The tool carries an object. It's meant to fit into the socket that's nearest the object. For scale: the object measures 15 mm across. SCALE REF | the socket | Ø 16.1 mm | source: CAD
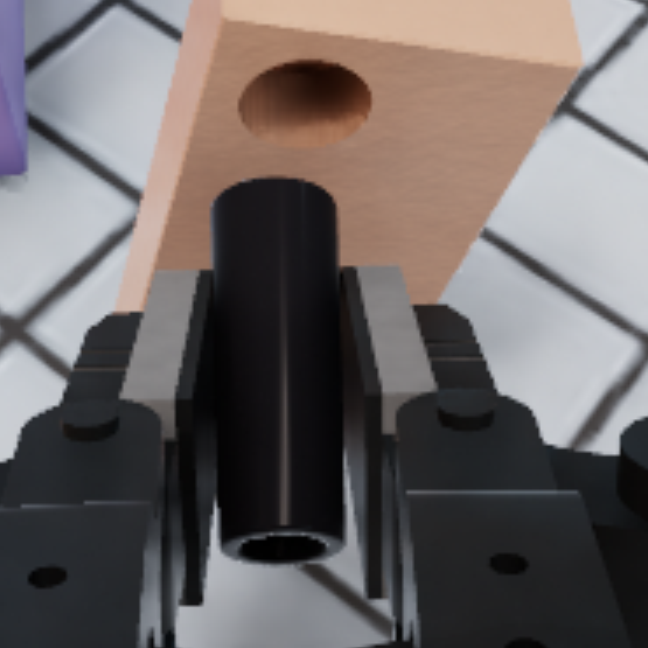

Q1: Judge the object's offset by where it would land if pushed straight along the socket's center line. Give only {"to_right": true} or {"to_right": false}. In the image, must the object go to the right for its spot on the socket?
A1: {"to_right": true}

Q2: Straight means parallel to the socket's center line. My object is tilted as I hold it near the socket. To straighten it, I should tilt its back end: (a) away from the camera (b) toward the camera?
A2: b

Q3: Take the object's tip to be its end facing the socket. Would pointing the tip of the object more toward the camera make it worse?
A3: Yes

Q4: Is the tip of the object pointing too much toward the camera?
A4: Yes

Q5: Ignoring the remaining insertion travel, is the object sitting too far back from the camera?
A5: Yes.

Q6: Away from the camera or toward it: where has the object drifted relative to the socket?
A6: Away from it

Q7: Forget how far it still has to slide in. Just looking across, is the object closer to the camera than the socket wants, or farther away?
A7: farther away
